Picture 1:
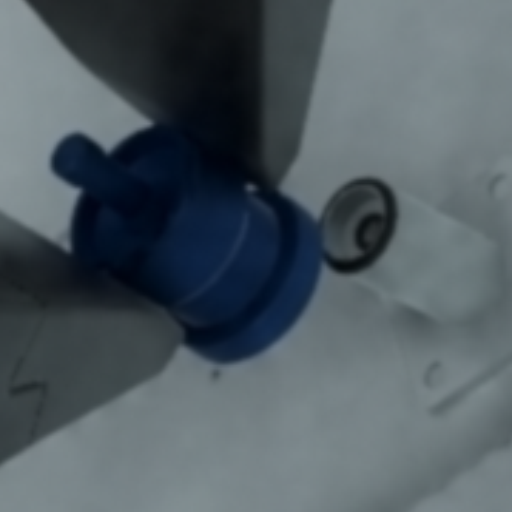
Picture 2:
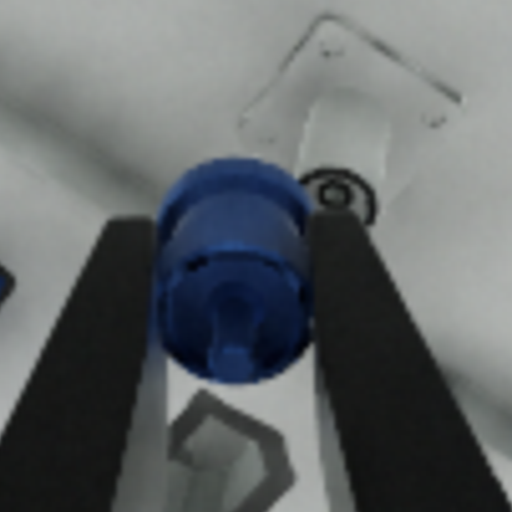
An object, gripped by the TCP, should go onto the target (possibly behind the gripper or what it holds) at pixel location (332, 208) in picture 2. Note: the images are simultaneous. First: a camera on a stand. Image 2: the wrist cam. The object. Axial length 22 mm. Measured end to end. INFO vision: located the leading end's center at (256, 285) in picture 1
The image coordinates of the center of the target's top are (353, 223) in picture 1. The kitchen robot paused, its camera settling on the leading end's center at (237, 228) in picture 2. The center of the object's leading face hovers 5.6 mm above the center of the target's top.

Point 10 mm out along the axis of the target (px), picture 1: (272, 182)
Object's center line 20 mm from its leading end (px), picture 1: (87, 166)
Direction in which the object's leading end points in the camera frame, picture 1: [0.62, 0.46, 0.64]
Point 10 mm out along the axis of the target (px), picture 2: (320, 270)
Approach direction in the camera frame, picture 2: [0.06, -0.53, 0.84]
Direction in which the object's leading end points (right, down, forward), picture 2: [-0.09, -0.47, 0.88]
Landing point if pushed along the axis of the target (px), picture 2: (246, 194)
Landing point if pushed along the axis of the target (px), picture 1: (302, 305)
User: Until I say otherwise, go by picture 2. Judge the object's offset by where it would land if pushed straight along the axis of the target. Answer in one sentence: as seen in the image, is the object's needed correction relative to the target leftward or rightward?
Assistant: Its needed correction is rightward.
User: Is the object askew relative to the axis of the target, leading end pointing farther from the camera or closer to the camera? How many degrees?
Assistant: Farther, 6 degrees
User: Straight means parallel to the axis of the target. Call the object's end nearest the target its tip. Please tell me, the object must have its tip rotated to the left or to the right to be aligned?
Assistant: To the right.
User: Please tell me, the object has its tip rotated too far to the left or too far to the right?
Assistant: Too far to the left.
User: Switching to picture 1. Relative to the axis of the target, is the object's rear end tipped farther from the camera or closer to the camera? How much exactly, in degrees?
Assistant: Farther, 4 degrees
